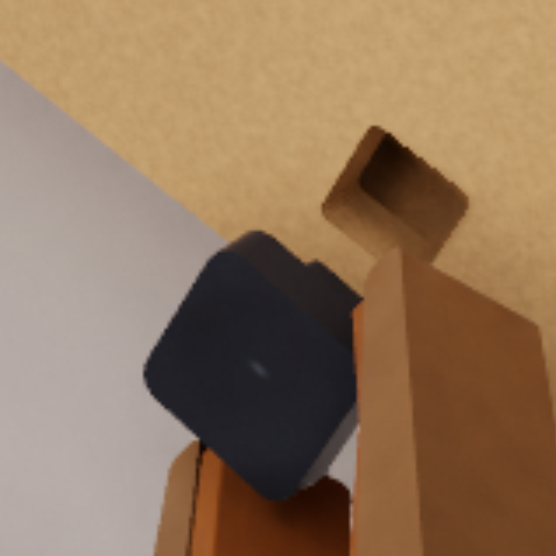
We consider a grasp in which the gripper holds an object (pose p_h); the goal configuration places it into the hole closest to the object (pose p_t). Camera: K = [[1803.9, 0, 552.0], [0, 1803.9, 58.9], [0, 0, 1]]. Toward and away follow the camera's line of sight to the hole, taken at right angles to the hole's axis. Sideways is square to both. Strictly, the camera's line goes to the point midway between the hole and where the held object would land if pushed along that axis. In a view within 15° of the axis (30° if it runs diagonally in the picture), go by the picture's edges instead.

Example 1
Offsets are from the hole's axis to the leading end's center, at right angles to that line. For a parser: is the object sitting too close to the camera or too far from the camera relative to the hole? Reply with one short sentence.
It is too far from the camera.
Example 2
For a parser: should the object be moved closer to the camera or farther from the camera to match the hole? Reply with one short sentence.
It should be moved closer to the camera.
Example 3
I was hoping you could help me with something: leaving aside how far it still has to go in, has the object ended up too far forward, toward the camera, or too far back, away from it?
back
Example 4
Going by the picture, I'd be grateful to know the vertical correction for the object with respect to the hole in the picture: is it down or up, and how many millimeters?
Up, 4.1 mm
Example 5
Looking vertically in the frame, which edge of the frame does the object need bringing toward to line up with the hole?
The top edge
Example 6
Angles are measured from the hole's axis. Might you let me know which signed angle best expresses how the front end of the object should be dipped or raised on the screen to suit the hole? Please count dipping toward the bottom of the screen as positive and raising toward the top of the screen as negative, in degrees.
-6°
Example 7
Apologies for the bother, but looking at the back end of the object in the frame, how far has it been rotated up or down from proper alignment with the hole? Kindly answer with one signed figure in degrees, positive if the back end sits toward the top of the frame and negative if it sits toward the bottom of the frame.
+6°
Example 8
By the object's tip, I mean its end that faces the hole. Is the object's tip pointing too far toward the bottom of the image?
Yes
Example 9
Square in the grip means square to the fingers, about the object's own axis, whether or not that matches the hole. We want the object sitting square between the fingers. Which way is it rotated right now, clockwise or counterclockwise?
Right now it's rotated counterclockwise, by 11°.
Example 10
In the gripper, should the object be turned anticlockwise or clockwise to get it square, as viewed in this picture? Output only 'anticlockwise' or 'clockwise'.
clockwise
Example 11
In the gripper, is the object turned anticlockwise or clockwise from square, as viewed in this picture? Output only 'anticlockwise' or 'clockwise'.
anticlockwise
